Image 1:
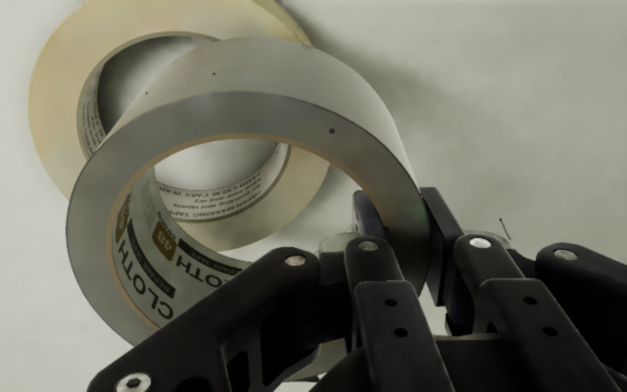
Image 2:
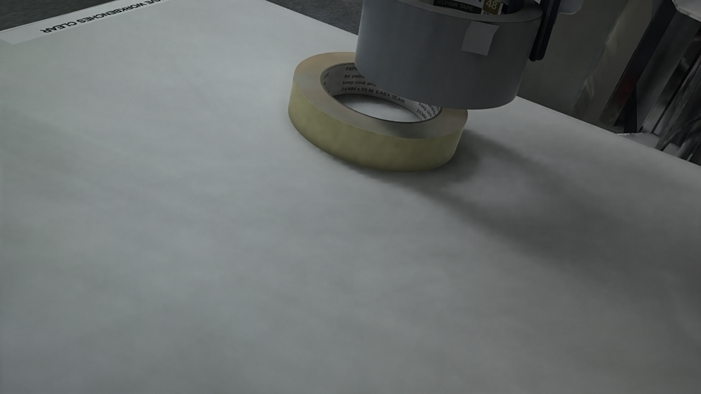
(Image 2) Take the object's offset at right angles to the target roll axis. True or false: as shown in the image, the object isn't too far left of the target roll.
True
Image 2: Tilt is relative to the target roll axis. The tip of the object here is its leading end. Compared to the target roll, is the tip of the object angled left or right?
Right.
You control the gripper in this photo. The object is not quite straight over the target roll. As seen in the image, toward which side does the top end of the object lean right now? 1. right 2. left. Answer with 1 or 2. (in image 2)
2
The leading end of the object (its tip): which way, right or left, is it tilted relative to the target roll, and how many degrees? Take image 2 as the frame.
Right, 4°
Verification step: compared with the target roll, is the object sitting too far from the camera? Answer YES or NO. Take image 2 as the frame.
NO
